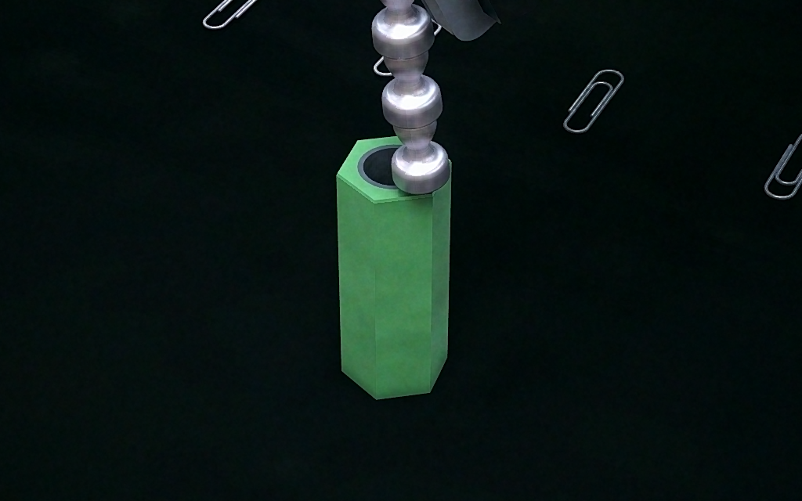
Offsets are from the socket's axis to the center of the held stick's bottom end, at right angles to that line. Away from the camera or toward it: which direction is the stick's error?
Toward the camera.
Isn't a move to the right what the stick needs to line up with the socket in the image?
No
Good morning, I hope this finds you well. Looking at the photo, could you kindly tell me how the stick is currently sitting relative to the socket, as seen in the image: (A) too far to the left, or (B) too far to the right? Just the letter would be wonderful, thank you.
B
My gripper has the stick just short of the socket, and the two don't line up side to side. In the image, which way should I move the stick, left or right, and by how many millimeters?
Left, 5.1 mm
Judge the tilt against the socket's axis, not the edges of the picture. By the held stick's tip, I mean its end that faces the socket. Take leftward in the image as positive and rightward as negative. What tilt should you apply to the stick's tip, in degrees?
6°
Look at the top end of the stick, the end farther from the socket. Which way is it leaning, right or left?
Left
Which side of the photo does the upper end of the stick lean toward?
The left.
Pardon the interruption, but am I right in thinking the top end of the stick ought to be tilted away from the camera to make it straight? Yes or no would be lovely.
Yes
